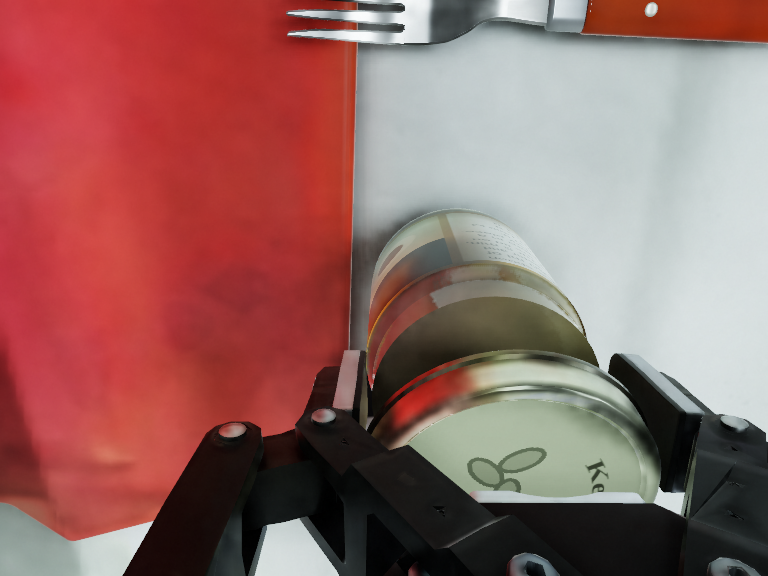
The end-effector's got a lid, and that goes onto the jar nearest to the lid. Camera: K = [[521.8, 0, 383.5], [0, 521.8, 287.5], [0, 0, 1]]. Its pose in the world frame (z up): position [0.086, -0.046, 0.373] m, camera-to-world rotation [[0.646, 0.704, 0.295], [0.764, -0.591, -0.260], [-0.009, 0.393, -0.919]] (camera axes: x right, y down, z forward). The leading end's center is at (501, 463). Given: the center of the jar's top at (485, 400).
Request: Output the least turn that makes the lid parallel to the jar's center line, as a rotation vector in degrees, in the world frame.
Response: [-4, -5, 0]
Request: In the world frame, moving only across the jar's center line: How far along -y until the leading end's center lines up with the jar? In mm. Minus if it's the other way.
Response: -3.1
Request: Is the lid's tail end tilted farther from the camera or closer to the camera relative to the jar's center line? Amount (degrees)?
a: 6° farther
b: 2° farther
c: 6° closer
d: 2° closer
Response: a
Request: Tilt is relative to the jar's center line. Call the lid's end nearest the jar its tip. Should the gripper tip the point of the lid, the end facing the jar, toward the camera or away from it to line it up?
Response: Away from it
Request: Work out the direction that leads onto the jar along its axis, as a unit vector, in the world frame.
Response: [0.00, 0.00, -1.00]
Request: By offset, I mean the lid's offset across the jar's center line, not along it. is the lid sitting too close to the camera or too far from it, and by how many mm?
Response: too far from the camera, 6.3 mm
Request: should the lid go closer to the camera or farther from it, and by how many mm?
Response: closer to the camera, 6.3 mm
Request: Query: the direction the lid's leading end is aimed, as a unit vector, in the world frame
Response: [-0.09, 0.06, -0.99]
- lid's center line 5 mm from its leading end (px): (504, 478)
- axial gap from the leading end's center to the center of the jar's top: 19.5 mm
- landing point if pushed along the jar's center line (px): (488, 417)
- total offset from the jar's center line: 6.3 mm
